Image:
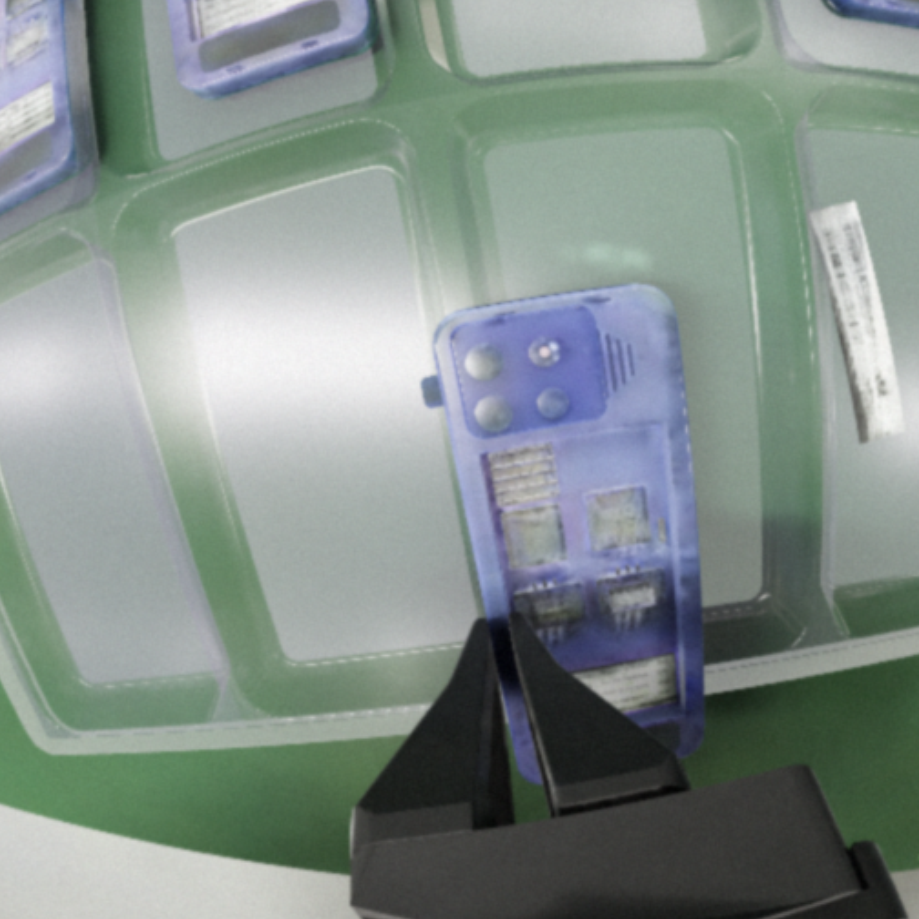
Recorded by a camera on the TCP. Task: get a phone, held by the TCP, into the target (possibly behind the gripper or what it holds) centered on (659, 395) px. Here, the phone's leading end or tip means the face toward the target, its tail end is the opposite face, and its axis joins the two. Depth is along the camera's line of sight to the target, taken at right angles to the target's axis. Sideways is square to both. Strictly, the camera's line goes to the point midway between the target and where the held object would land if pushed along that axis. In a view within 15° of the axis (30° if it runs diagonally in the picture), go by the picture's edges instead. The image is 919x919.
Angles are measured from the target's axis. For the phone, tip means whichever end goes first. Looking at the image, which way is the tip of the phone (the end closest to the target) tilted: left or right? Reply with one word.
left

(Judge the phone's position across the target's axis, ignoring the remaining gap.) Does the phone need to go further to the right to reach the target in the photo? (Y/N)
Y

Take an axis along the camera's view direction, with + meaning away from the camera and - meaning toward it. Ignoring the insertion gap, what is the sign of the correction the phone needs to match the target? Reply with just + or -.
-
